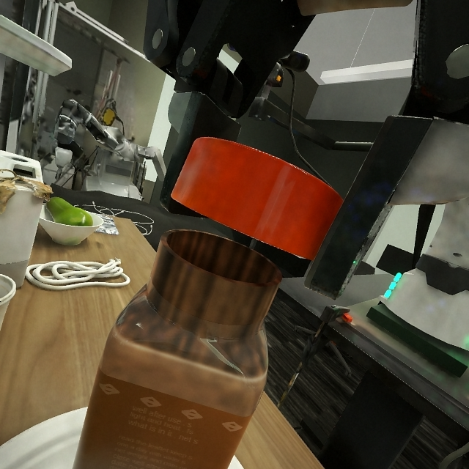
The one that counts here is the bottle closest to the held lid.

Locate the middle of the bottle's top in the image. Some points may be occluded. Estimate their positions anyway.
(223, 252)
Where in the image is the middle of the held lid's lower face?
(244, 227)
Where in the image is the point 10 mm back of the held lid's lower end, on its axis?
(258, 195)
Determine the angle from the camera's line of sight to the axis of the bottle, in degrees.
72
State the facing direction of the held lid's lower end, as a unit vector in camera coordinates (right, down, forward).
[-0.40, 0.91, 0.10]
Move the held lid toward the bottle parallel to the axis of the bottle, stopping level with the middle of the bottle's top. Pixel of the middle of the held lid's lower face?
(233, 256)
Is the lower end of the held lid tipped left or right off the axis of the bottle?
left
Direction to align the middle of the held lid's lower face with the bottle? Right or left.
left
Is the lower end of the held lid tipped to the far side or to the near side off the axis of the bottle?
near side
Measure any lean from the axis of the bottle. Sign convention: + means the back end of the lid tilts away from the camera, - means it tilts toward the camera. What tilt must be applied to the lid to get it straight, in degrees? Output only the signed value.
-7
